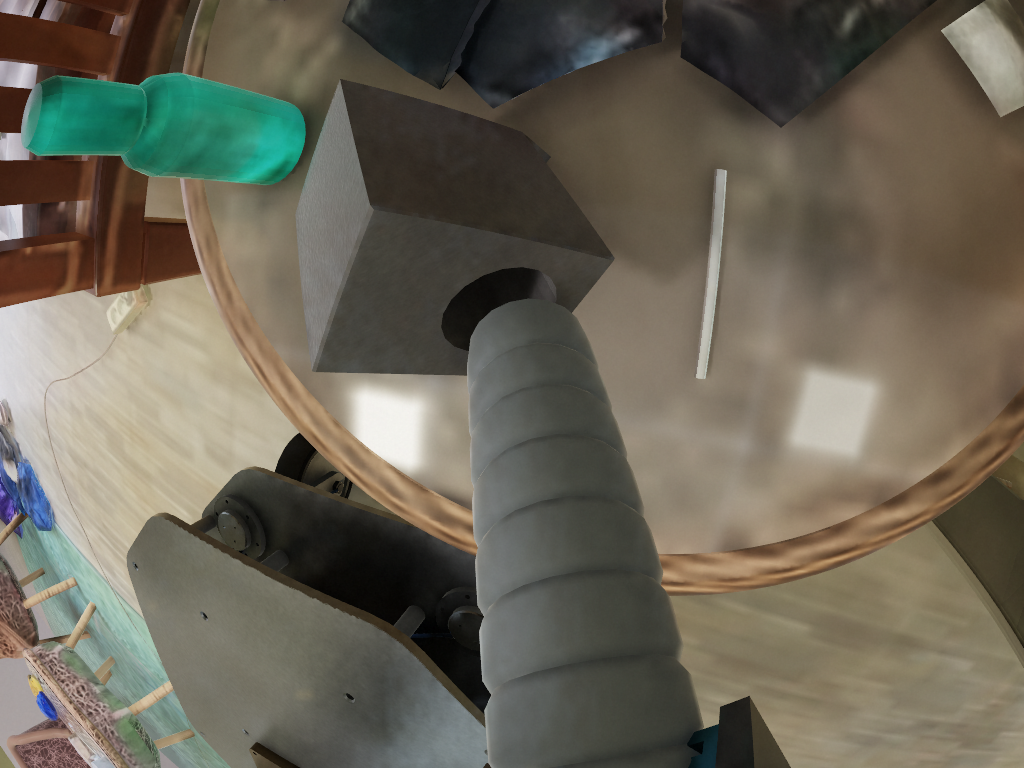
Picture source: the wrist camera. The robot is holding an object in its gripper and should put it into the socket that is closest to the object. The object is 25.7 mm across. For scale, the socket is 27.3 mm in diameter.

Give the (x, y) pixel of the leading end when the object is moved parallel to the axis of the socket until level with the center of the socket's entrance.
[509, 309]

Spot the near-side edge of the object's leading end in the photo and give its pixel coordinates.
[510, 300]

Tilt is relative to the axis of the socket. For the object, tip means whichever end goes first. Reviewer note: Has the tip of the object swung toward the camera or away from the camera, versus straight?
The tip has swung 21° away from the camera.

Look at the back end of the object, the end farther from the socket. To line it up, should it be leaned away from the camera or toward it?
Away

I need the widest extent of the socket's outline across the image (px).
121

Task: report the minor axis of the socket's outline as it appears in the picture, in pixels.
73

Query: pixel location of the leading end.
[527, 348]

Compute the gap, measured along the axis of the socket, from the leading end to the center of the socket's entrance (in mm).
11.6

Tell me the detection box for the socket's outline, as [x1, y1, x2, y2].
[441, 267, 556, 351]

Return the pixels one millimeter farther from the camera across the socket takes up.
2.7

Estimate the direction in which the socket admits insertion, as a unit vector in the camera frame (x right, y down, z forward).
[-0.34, -0.80, 0.49]

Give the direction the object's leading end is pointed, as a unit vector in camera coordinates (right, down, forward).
[-0.09, -0.66, 0.75]

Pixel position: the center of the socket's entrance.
[500, 312]

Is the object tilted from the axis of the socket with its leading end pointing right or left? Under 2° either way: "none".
Right

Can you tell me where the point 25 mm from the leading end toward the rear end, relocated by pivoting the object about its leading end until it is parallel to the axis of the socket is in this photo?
[574, 450]
